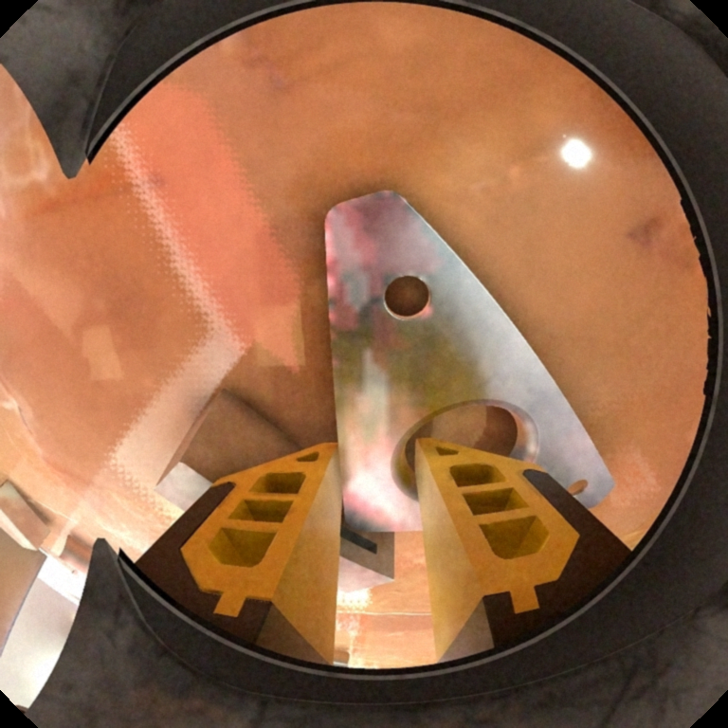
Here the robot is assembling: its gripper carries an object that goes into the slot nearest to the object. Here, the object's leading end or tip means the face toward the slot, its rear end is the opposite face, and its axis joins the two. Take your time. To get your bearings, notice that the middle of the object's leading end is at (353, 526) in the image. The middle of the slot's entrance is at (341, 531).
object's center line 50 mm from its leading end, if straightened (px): (478, 464)
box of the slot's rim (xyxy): [299, 502, 377, 554]

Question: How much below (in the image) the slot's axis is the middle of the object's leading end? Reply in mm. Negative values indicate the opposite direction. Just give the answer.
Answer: 0
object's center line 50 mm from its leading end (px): (473, 455)
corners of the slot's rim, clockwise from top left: (302, 502), (377, 544), (376, 554), (299, 514)

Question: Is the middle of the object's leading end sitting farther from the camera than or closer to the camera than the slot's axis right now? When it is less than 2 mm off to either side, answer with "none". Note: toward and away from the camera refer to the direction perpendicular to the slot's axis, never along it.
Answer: farther

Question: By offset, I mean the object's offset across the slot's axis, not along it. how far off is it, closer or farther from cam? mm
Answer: farther, 6 mm
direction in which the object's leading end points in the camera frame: [-0.70, 0.61, 0.37]
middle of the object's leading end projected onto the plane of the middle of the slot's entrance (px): (351, 526)

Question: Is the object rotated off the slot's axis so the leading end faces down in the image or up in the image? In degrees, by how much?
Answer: down, 4°

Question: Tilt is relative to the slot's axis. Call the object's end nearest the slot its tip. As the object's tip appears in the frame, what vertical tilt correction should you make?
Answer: Tip tilted up
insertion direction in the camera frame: [-0.72, 0.56, 0.40]
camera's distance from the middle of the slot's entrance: 11.9 cm
